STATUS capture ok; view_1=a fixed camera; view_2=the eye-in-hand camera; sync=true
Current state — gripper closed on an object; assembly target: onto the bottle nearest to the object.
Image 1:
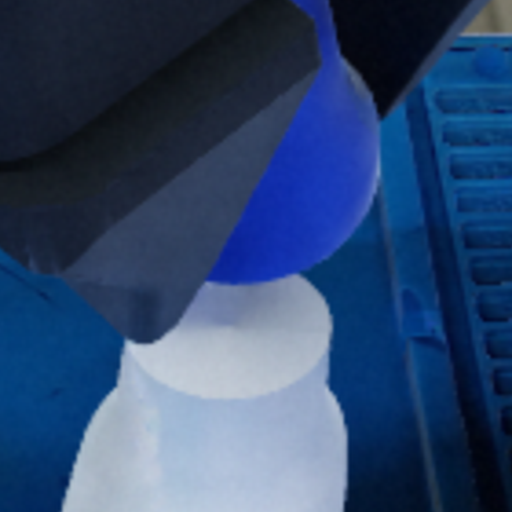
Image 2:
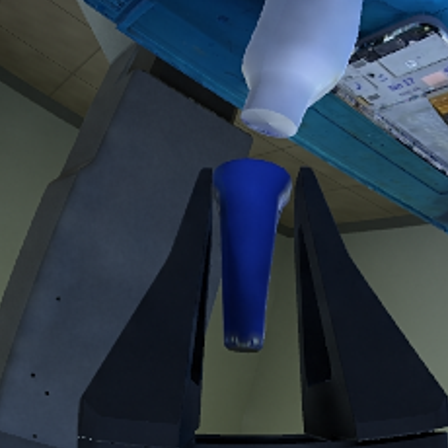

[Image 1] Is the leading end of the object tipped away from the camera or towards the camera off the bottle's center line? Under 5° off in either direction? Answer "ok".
Away
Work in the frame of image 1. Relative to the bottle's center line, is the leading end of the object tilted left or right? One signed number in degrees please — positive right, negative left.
1
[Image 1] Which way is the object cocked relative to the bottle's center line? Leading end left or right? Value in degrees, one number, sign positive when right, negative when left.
1
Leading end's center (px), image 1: (241, 173)
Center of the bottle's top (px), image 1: (230, 327)
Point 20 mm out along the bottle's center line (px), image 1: (236, 160)
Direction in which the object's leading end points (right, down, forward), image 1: [-0.16, 0.54, 0.83]
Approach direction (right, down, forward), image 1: [-0.16, 0.73, 0.67]
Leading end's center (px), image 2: (252, 178)
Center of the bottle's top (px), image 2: (269, 123)
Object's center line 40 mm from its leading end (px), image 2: (243, 313)
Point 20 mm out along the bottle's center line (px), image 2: (252, 183)
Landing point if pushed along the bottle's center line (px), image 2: (268, 123)
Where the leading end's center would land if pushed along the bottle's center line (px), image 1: (236, 327)
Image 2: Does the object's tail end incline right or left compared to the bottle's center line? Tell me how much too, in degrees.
Right, 10°
